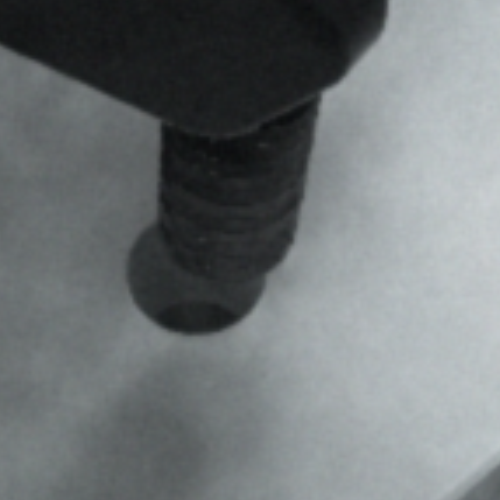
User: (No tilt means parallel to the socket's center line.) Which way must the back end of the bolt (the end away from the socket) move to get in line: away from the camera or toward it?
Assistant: Toward it

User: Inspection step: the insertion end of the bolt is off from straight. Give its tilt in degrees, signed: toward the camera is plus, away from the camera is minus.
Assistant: 5.1°

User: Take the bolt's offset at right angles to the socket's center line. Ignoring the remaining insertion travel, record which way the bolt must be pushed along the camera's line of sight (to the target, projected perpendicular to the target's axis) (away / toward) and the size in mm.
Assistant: Away, 1.6 mm

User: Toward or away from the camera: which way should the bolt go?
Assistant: Away from the camera

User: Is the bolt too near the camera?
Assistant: Yes

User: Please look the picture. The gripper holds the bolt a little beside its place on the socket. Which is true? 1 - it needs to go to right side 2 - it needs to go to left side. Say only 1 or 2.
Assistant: 2

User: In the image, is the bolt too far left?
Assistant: No

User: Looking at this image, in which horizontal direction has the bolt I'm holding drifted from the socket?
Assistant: To the right.
